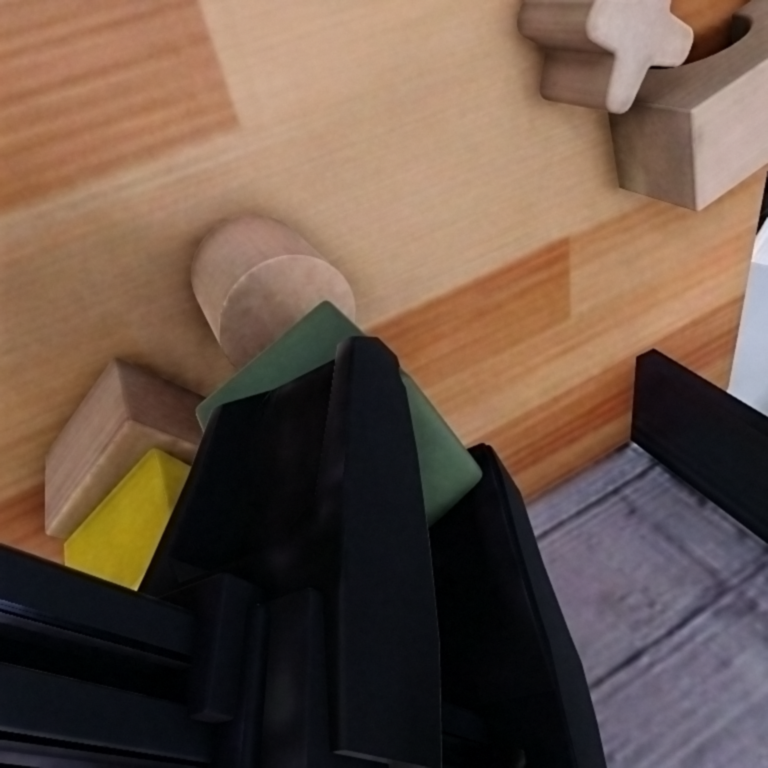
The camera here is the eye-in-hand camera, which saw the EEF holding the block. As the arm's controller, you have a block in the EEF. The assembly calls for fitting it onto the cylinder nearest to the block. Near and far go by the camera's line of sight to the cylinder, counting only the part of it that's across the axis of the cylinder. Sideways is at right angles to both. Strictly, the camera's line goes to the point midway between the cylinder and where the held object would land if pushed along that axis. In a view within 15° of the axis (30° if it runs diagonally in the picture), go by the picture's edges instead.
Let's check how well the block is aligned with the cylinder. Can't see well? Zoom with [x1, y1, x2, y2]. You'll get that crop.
[90, 250, 450, 610]
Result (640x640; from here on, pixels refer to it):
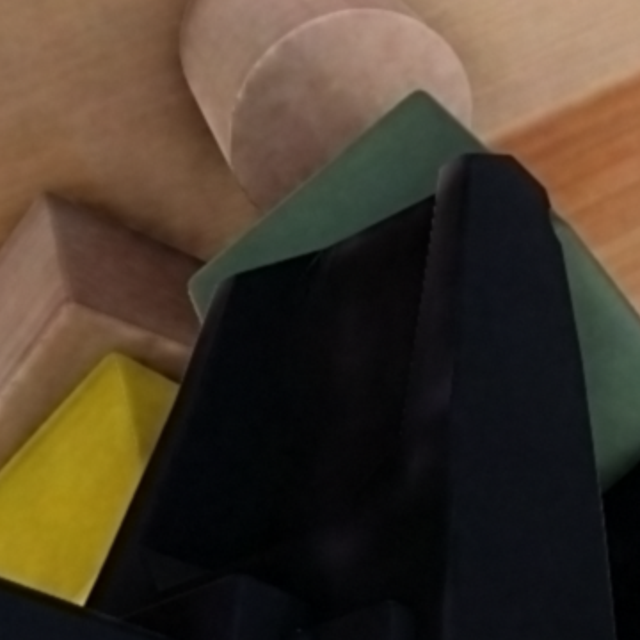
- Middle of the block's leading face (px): [385, 267]
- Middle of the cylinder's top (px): [358, 132]
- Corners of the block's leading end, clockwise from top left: [178, 282], [423, 78], [558, 254], [352, 428]
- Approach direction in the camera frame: [-0.44, -0.48, 0.76]
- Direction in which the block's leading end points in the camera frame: [-0.43, -0.47, 0.77]
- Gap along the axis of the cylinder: 21.2 mm
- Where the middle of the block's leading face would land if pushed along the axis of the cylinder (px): [321, 173]
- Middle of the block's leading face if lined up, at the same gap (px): [428, 220]
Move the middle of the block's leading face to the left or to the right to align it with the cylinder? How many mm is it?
6.0 mm right
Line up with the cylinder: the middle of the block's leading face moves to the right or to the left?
Right
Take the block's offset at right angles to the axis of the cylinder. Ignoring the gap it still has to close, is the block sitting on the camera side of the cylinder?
No
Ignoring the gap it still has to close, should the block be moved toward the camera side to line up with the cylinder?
Yes
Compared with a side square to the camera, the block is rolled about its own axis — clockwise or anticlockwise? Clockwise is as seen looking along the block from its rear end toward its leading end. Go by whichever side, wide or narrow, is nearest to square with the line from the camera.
Anticlockwise
